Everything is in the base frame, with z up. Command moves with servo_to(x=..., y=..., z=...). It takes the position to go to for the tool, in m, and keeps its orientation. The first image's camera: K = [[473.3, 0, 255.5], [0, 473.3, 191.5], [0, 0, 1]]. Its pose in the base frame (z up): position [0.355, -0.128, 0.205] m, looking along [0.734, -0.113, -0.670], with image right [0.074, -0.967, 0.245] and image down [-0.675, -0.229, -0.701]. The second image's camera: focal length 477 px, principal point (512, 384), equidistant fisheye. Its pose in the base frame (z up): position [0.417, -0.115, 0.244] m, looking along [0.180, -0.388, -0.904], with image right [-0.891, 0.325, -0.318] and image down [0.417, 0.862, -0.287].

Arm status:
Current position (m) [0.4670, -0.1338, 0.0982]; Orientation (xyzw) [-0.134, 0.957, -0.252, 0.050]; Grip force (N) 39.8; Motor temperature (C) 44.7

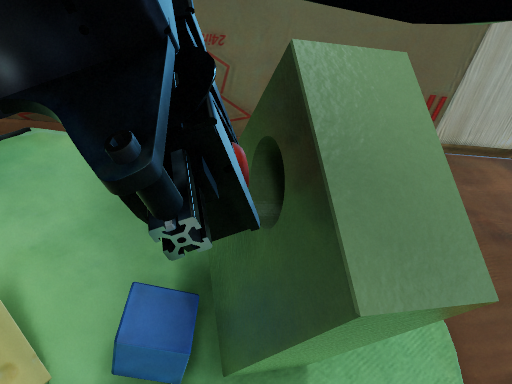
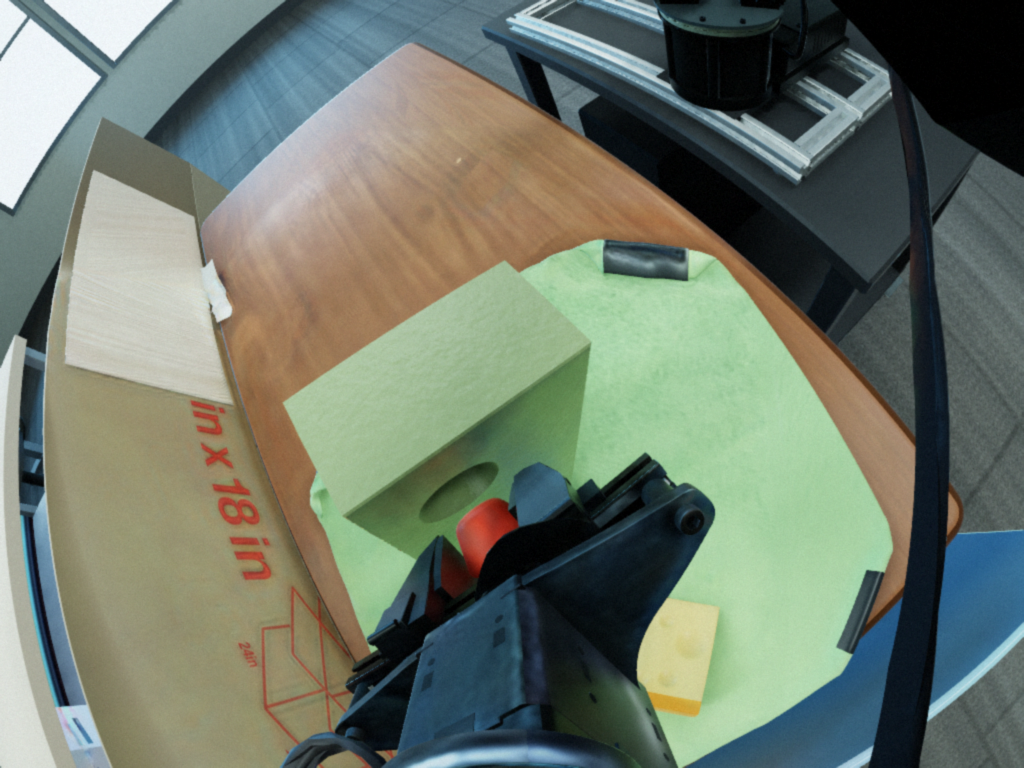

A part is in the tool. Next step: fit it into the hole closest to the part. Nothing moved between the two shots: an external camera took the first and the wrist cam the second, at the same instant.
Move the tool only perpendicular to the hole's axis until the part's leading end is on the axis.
servo_to(x=0.4701, y=-0.1327, z=0.0891)

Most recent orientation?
[-0.134, 0.957, -0.252, 0.050]
